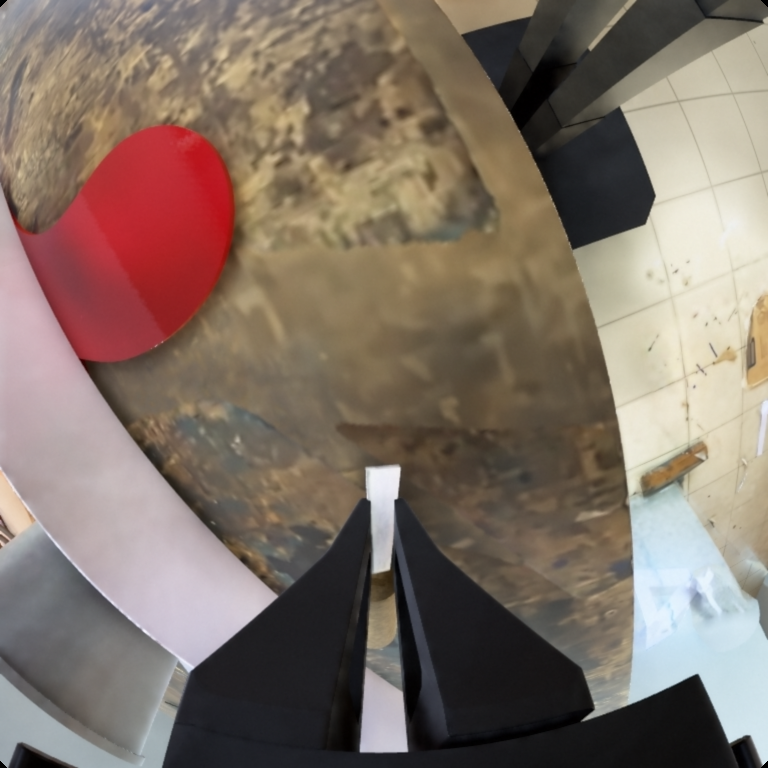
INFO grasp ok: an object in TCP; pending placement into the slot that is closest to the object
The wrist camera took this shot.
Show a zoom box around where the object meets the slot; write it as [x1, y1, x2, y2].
[330, 510, 460, 640]
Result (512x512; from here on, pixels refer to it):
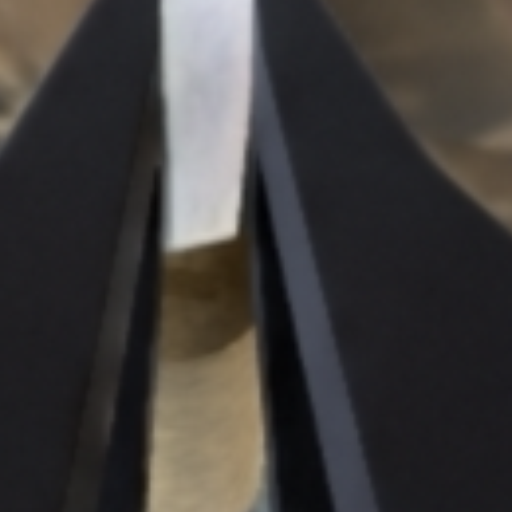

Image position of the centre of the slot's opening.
x=169, y=281

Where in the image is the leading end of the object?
x=197, y=241

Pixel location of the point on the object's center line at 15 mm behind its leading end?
x=200, y=95

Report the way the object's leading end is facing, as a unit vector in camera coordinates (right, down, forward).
[-0.02, 0.98, 0.20]

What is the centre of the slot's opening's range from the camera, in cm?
12.8 cm

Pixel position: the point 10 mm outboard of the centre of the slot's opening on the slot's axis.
x=167, y=209

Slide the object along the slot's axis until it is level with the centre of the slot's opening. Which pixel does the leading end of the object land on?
x=197, y=279

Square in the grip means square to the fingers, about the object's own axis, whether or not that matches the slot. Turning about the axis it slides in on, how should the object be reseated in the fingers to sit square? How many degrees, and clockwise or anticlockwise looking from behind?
8 degrees clockwise

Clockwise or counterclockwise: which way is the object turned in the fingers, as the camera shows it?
counterclockwise

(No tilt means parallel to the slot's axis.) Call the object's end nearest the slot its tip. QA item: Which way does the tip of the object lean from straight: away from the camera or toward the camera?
The tip leans 12° toward the camera.

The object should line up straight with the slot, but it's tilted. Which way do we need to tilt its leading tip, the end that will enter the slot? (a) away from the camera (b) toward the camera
a

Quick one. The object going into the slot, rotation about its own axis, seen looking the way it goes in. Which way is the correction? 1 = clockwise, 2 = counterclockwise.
1

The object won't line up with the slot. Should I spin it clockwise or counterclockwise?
Spin it 17° clockwise.
